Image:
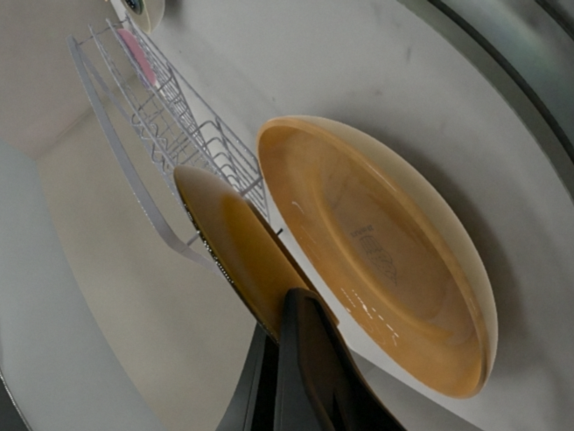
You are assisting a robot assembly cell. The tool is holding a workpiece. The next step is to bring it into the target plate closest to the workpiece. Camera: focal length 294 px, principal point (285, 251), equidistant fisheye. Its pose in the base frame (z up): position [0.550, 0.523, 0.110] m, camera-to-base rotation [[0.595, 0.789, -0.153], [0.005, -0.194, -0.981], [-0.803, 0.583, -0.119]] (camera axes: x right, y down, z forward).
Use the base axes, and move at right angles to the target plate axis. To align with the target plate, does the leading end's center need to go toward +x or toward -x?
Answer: +x

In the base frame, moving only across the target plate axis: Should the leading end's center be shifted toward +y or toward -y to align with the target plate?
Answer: -y

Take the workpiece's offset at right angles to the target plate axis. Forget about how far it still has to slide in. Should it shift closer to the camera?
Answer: No

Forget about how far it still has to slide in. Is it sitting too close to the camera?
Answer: Yes

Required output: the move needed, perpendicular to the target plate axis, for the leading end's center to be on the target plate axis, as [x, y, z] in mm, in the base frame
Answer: [25.5, -15.9, 0.0]

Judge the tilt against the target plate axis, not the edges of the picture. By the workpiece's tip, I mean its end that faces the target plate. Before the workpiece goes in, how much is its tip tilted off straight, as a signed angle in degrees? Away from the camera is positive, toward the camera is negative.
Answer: -6.6°

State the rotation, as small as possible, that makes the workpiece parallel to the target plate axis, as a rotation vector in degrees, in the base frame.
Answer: [-7, 1, 0]

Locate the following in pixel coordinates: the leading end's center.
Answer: (294, 260)

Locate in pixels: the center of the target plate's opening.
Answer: (351, 273)

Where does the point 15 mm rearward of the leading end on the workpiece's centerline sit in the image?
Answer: (271, 276)

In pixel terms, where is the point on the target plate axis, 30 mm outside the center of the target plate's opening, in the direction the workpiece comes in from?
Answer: (312, 304)

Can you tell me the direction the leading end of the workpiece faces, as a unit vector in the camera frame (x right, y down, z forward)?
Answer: [0.81, -0.59, 0.00]

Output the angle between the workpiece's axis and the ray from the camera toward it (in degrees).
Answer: 89.3°

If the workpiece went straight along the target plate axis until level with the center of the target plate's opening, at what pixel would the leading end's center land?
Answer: (330, 233)
